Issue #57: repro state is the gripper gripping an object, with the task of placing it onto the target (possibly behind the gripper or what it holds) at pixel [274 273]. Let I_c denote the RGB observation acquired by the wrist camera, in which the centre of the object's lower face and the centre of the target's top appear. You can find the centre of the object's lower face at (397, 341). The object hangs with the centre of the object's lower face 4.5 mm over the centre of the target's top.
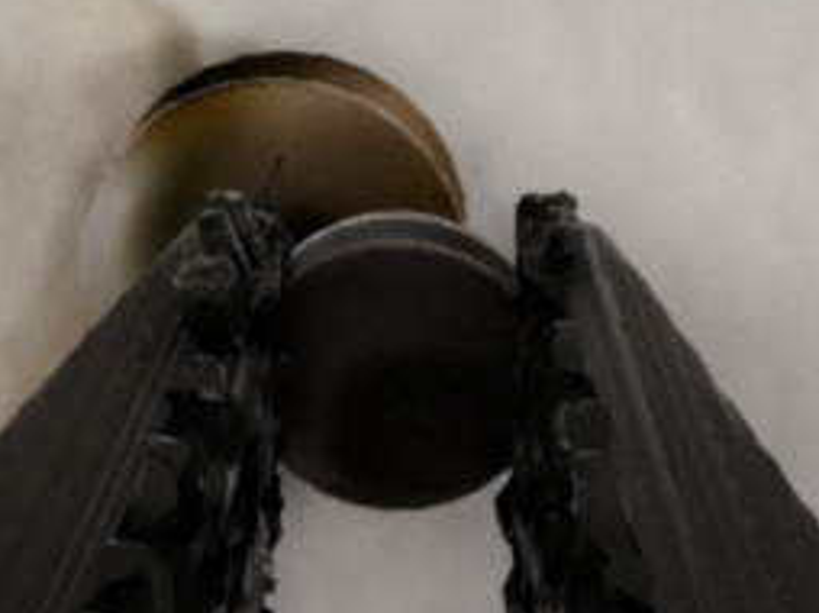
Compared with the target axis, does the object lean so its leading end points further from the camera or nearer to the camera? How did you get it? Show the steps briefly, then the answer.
Leading end at (397, 341)
10 mm back along its center line: (392, 445)
If it were straight, that would be at (393, 414)
The difference has a component of 32.3 px further from the camera
At about 18.37 px/mm, that's 32.3 / 18.37 = 1.8 mm
Its tail end leans asin(1.8 / 10) = 10° that way, so its leading end points nearer to the camera
Final answer: Nearer
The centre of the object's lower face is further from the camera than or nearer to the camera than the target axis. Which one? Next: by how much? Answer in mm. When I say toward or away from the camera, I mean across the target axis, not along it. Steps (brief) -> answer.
Leading end at (397, 341), target at (274, 273)
Gap along the axis ≈ 4.5 mm
Pushed straight on, it lands at (399, 313)
Its miss has a component of 20.3 px further from the camera
Scale that way ≈ 16.06 px/mm
Offset = 20.3 / 16.06 = 1.3 mm
Final answer: Further, 1.3 mm
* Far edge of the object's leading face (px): (376, 466)
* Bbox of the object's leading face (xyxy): [252, 209, 543, 467]
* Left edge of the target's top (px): (78, 243)
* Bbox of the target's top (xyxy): [80, 81, 469, 460]
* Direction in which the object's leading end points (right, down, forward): [0.01, -0.28, 0.96]
